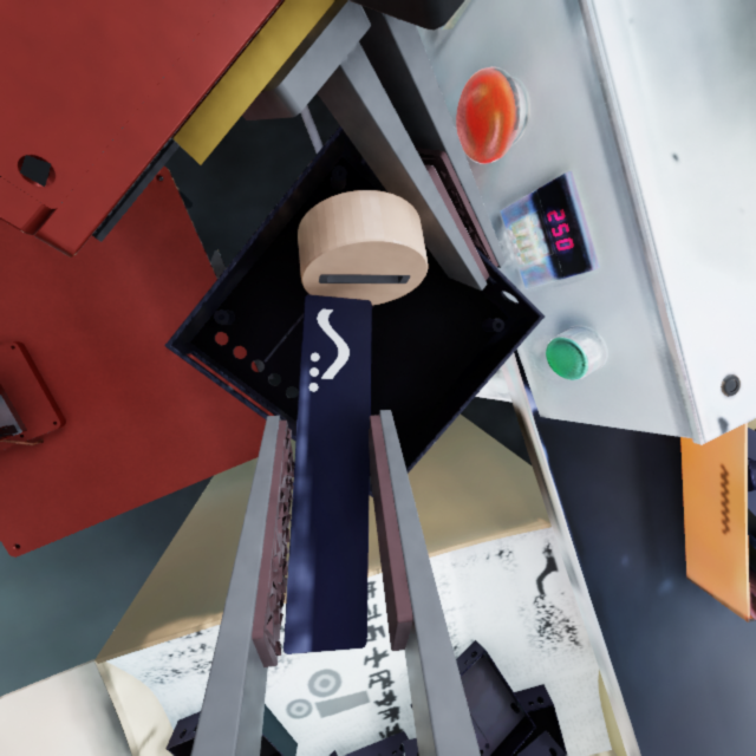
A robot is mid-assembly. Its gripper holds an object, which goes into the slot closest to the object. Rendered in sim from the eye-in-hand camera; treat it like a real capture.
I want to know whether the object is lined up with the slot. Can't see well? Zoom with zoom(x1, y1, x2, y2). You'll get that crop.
zoom(140, 200, 520, 580)
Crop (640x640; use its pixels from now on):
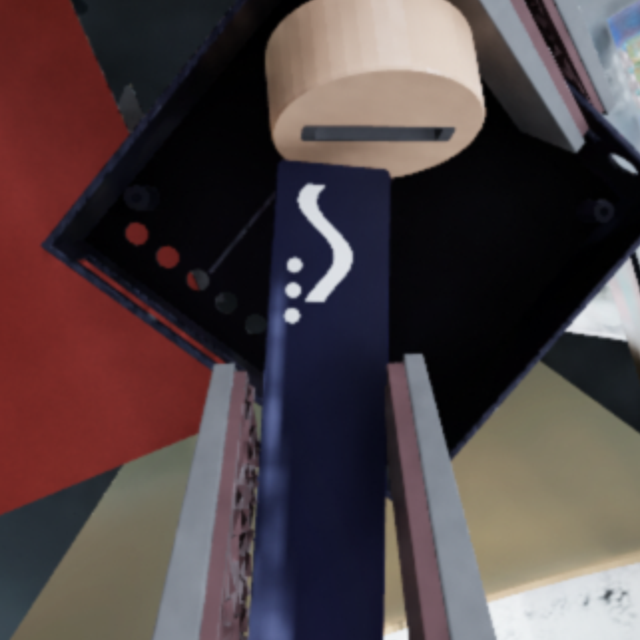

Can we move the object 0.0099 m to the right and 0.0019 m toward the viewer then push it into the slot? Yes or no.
No. Tilt the object's tail end 7° to the right, pivoting on its leading end. Roll it 2° clockwise, as seen from its tail end. Then make that move, and push it straight in.

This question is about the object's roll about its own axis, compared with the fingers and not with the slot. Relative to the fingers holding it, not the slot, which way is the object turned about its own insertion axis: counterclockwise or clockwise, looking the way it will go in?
Clockwise

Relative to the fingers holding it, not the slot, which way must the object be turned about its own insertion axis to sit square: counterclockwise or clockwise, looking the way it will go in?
Counterclockwise
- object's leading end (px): x=334, y=165
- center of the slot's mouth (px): x=379, y=133
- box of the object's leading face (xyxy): [277, 158, 390, 172]
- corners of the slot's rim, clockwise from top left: x=316, y=126, x=444, y=128, x=437, y=140, x=314, y=139
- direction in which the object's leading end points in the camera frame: [0.01, -0.97, 0.23]

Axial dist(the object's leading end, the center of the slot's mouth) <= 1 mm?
no
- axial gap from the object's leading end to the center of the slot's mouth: 0.0050 m
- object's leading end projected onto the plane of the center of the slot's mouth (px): x=332, y=143
